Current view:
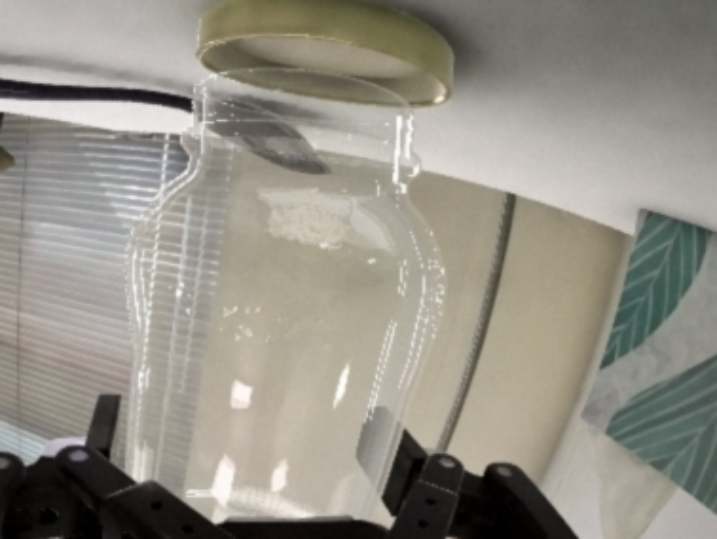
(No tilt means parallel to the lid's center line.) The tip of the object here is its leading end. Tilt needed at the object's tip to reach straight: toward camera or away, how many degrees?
Toward, 3°
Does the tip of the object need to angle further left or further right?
Further right
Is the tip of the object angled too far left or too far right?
Too far left
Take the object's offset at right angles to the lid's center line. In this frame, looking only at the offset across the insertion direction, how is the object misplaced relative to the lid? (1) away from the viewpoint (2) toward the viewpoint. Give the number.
1
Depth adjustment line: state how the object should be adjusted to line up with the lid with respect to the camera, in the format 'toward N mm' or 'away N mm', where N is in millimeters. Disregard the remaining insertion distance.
toward 5.0 mm
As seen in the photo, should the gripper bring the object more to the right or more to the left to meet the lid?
It should bring it more to the right.
